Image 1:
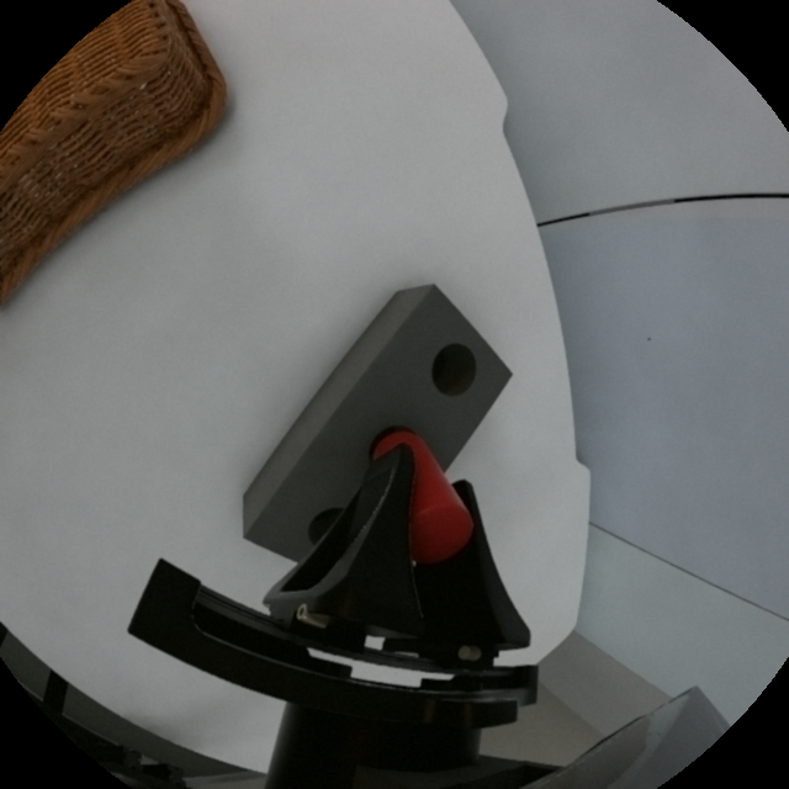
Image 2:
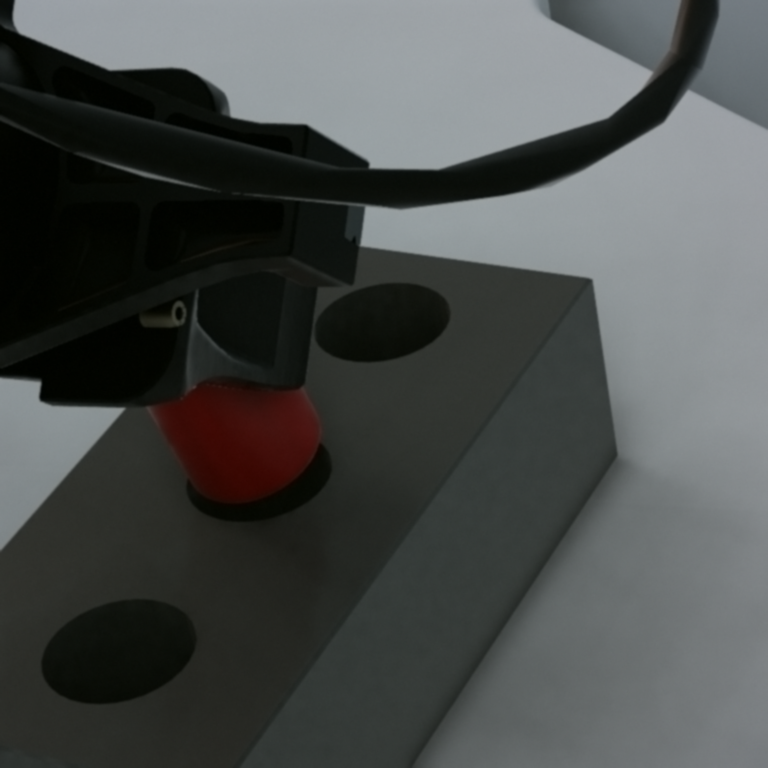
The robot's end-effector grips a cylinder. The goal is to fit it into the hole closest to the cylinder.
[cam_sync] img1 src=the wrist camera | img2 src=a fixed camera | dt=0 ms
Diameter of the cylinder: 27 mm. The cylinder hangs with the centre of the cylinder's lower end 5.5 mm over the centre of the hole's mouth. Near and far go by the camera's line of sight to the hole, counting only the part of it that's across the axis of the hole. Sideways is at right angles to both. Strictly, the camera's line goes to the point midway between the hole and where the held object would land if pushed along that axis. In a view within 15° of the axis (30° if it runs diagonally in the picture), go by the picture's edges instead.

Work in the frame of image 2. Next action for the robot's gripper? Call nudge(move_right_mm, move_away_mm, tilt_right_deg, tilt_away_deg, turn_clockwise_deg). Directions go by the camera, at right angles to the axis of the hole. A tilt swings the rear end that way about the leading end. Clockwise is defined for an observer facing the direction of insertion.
nudge(-0.5, 0.2, 12, 6, 0)
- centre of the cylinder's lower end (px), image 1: [400, 456]
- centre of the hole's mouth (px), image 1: [394, 452]
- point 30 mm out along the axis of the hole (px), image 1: [423, 476]
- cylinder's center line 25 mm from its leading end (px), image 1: [412, 483]
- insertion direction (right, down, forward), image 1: [-0.40, -0.20, 0.89]
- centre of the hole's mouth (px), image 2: [259, 475]
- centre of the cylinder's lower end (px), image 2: [256, 452]
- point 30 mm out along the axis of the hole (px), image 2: [229, 347]
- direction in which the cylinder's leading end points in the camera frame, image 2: [0.35, 0.68, 0.65]
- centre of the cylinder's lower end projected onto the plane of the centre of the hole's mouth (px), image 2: [261, 475]
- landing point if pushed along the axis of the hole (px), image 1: [395, 452]
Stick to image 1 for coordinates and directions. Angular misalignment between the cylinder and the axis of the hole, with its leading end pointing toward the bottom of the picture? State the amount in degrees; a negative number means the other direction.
-12.7
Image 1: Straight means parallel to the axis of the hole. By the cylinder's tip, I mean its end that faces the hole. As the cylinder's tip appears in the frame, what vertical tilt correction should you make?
Tip tilted down
